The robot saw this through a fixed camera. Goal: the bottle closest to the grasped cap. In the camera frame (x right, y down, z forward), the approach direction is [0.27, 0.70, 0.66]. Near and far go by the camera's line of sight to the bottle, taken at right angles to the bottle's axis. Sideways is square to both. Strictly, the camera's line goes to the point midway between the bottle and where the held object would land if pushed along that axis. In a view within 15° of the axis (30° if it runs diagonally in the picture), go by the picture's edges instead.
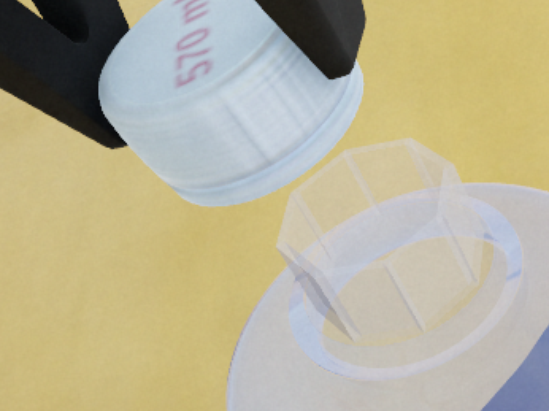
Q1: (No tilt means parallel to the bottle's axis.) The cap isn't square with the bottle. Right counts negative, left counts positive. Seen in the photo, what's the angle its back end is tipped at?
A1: 5°

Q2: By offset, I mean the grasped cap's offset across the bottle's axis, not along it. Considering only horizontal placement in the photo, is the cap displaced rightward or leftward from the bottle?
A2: It's displaced leftward.

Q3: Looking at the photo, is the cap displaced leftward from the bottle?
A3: Yes

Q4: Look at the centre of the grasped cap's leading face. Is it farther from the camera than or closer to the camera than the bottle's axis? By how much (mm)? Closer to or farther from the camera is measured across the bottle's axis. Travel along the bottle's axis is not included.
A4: Farther, 14 mm
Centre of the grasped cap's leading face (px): (267, 125)
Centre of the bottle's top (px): (364, 204)
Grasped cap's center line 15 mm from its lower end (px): (211, 51)
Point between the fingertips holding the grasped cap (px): (241, 89)
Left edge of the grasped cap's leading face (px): (172, 186)
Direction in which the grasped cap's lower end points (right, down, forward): [0.37, 0.68, 0.64]
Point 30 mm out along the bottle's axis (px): (278, 46)
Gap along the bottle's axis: 10 mm
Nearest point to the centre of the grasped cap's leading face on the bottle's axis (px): (337, 154)
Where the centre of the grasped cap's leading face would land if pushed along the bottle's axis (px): (295, 173)
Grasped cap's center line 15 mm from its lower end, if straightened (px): (221, 48)
